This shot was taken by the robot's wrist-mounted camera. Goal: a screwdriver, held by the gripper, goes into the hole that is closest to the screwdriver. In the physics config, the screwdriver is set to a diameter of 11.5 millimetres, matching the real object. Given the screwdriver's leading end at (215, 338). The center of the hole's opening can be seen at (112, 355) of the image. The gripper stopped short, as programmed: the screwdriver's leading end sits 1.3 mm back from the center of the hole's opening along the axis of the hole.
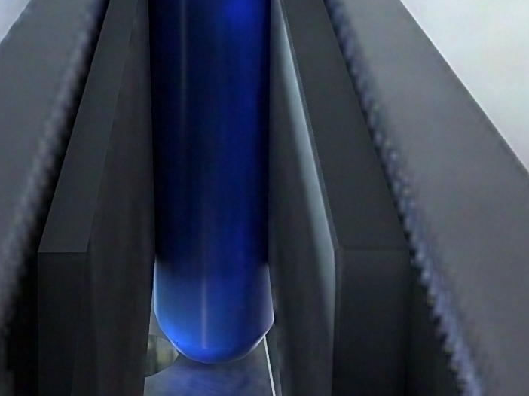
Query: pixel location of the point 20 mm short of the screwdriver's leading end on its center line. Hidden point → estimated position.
(214, 146)

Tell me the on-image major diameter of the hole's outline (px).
133 px

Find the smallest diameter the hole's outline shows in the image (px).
51 px

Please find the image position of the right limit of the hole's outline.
(178, 353)

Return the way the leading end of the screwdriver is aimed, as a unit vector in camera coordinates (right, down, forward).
[0.01, 0.95, 0.31]

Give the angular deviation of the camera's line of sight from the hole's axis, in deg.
68°

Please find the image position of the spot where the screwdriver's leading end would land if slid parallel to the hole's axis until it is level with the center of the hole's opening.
(215, 352)

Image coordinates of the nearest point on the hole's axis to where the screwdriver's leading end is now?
(111, 341)

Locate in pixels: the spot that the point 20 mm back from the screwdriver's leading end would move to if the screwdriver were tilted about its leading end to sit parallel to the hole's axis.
(212, 131)

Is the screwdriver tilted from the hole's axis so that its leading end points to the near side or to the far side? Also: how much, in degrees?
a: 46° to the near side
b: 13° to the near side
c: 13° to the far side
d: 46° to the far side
c

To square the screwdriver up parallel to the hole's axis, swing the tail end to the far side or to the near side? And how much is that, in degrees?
far side, 13°

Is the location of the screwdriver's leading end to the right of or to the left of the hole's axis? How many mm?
right, 10 mm
